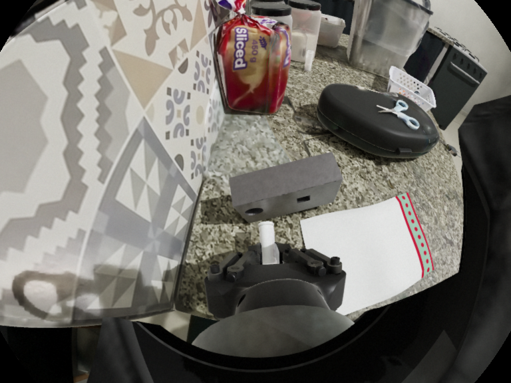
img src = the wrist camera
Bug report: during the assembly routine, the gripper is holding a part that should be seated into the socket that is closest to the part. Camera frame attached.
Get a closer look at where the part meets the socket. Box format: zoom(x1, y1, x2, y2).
zoom(220, 170, 320, 270)
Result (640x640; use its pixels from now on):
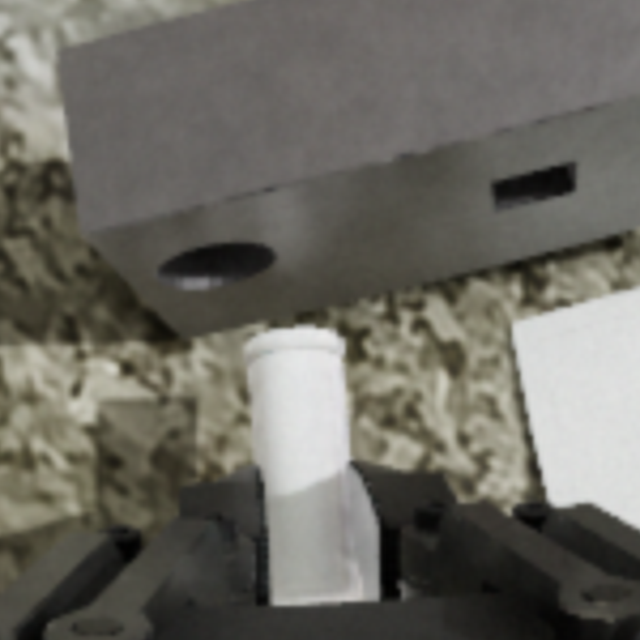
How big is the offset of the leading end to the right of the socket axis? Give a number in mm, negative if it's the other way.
11.6
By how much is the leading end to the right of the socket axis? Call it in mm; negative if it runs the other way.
11.6
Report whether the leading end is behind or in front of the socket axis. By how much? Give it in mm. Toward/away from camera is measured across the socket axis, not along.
Hard to tell from this view: probably between 1.0 mm behind and 12.0 mm behind. A closer look or another angle would help.
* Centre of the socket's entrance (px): [215, 266]
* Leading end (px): [293, 341]
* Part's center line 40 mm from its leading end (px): [309, 554]
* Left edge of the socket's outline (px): [155, 277]
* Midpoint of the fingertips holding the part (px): [302, 476]
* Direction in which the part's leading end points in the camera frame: [-0.06, -0.89, 0.45]
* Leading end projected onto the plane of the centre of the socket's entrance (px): [277, 260]
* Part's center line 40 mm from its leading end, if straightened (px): [335, 551]
